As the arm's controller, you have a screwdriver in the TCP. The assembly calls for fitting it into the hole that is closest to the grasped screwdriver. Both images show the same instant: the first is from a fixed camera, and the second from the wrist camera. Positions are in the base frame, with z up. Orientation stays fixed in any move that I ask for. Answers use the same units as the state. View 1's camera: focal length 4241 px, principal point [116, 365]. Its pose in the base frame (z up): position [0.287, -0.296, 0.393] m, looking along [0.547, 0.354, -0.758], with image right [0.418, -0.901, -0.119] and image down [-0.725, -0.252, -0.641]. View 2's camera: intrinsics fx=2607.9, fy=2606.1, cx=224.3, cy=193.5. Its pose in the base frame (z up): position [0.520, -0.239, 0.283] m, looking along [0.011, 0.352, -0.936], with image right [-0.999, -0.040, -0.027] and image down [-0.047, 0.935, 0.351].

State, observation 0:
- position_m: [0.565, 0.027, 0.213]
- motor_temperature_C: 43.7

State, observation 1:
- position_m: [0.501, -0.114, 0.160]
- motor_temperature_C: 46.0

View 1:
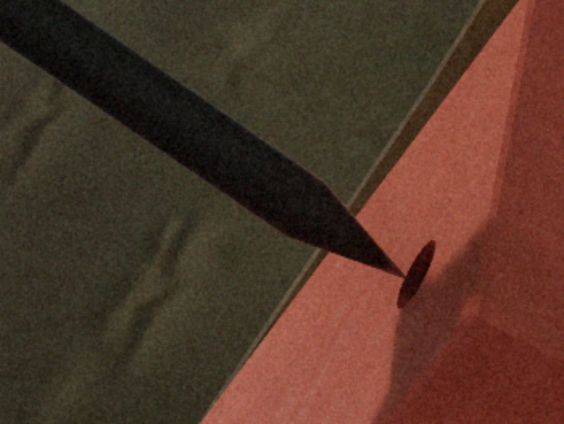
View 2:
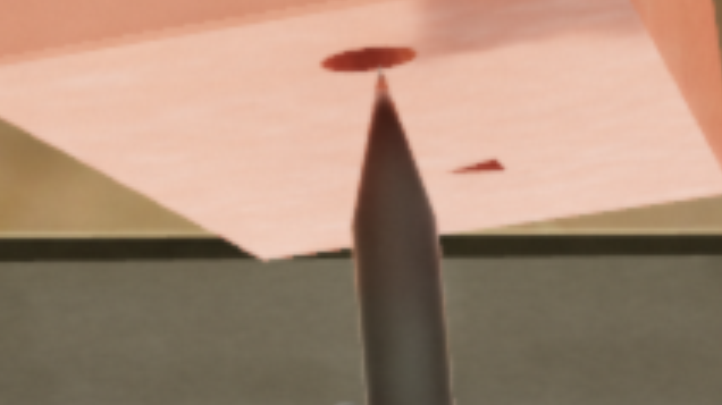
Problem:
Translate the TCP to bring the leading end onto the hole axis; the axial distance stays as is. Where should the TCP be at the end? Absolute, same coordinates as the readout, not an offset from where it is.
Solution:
[0.502, -0.114, 0.160]
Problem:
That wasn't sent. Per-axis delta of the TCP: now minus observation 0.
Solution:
[-0.064, -0.141, -0.053]
